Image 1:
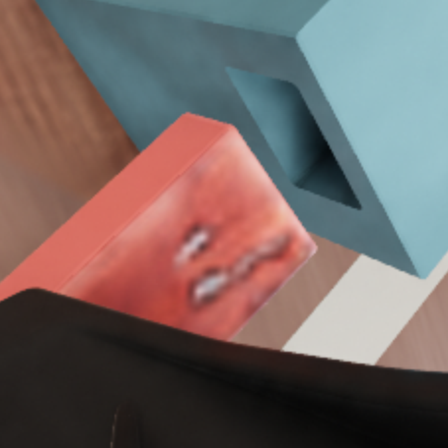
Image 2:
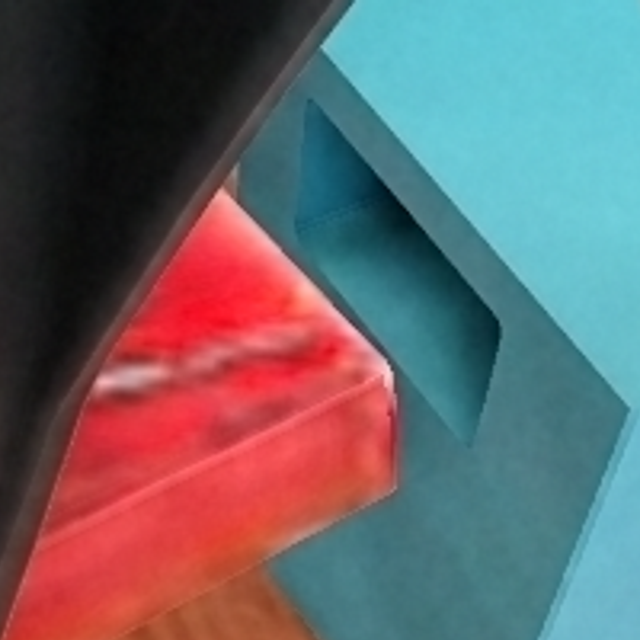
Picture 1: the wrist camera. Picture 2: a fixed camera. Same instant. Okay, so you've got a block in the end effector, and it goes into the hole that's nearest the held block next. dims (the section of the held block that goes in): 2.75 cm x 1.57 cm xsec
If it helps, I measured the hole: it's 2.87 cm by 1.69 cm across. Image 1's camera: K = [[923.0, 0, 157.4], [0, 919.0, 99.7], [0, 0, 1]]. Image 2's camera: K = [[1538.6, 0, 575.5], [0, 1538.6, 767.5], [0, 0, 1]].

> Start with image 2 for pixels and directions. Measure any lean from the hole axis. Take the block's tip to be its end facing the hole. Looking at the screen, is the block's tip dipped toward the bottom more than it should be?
No

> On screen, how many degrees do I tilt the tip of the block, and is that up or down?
2°, down

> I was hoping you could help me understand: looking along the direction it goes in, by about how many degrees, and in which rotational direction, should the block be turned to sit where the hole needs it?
8° clockwise

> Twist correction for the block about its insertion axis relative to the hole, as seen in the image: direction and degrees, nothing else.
clockwise 8°

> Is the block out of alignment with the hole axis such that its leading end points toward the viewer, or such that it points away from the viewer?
Toward

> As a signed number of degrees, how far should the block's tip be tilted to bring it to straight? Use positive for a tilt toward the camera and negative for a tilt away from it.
-3°

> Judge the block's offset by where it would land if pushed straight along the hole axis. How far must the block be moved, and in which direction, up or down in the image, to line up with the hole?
1.8 mm up

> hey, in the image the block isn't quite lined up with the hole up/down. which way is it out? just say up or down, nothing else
down

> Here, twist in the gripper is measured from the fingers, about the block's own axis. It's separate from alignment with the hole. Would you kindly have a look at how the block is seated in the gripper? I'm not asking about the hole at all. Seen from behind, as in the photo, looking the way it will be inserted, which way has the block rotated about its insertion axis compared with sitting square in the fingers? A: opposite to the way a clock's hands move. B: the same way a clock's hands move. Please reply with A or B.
A
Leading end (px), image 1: (254, 178)
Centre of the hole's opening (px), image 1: (294, 139)
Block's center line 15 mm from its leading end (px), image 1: (188, 242)
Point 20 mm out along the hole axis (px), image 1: (213, 226)
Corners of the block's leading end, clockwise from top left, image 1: (185, 108), (236, 121), (324, 249), (269, 225)
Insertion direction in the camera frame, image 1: [0.67, -0.67, 0.33]
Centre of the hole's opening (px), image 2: (391, 278)
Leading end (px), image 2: (310, 333)
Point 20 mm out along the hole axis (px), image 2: (193, 358)
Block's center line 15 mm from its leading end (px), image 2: (158, 405)
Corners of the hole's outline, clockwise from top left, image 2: (307, 91), (505, 325), (470, 454), (294, 237)
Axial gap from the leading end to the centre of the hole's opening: 8.9 mm
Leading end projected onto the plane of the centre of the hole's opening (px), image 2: (394, 299)
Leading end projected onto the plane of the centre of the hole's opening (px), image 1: (288, 140)
